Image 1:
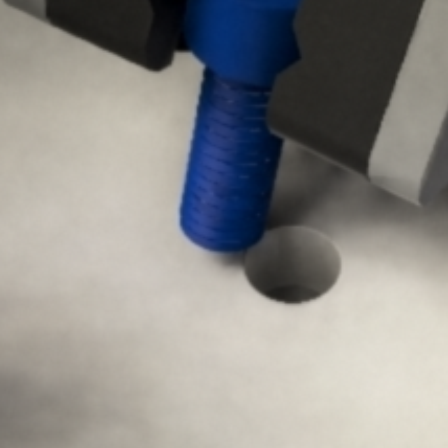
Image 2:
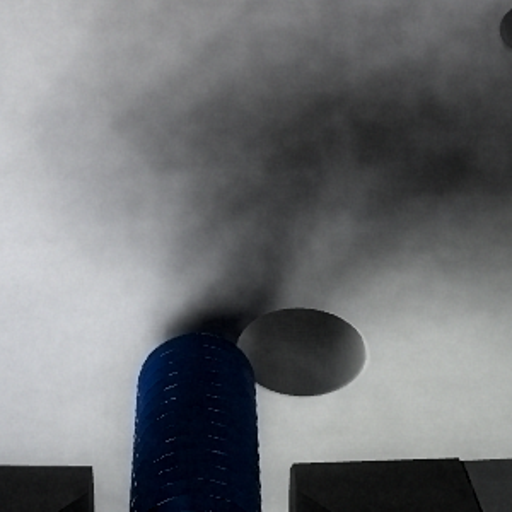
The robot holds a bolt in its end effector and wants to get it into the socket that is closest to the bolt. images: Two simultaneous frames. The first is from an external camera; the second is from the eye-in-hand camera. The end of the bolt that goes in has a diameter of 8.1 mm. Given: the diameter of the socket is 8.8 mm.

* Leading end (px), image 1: [221, 224]
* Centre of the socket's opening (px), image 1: [292, 263]
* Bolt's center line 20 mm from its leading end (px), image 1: [256, 47]
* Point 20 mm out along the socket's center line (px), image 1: [293, 117]
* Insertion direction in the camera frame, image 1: [-0.08, 0.57, 0.82]
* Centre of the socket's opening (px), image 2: [301, 354]
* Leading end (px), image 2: [196, 378]
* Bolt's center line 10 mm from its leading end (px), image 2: [195, 479]
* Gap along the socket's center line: 2.0 mm
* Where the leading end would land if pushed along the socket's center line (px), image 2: [198, 355]
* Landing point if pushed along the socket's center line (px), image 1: [222, 237]
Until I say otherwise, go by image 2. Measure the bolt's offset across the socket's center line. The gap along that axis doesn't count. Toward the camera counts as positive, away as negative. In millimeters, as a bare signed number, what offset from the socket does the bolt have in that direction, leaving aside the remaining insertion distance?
-0.7
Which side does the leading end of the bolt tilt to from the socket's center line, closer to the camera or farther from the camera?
Farther
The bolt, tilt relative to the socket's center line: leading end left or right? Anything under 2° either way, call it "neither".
Left
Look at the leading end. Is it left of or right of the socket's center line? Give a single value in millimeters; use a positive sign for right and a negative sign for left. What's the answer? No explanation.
-7.2
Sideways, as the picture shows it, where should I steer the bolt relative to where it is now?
Further right
